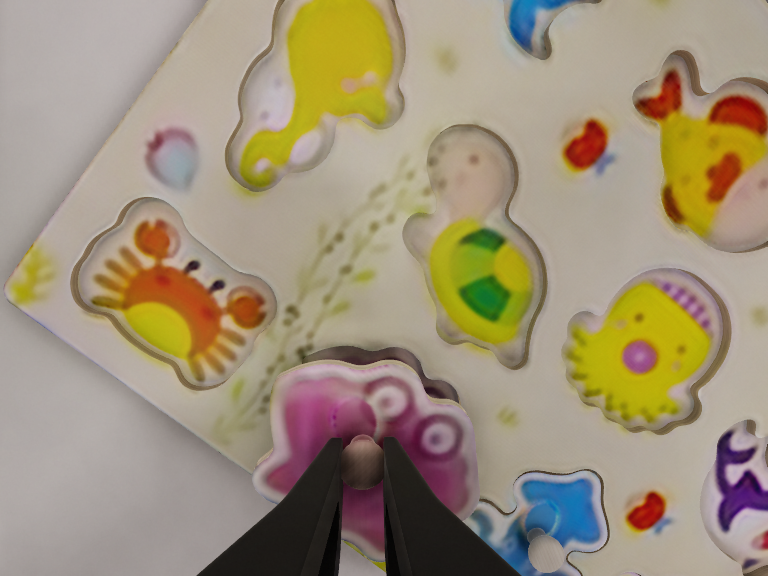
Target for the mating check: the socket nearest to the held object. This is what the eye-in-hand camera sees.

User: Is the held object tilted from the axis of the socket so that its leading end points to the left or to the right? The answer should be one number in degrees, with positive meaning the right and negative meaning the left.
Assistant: 0
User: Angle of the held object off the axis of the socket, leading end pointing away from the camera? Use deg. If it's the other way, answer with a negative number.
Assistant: 0
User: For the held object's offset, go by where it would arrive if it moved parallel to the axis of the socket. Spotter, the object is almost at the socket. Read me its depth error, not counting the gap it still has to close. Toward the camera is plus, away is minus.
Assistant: +5.4 mm
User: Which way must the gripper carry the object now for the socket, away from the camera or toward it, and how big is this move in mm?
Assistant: Away from the camera, 5.4 mm.
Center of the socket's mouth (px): (378, 422)
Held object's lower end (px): (370, 451)
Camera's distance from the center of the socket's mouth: 15.2 cm
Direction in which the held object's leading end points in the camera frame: [-0.06, -0.16, 0.99]
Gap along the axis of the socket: 27.1 mm
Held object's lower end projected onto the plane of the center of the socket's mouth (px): (368, 408)
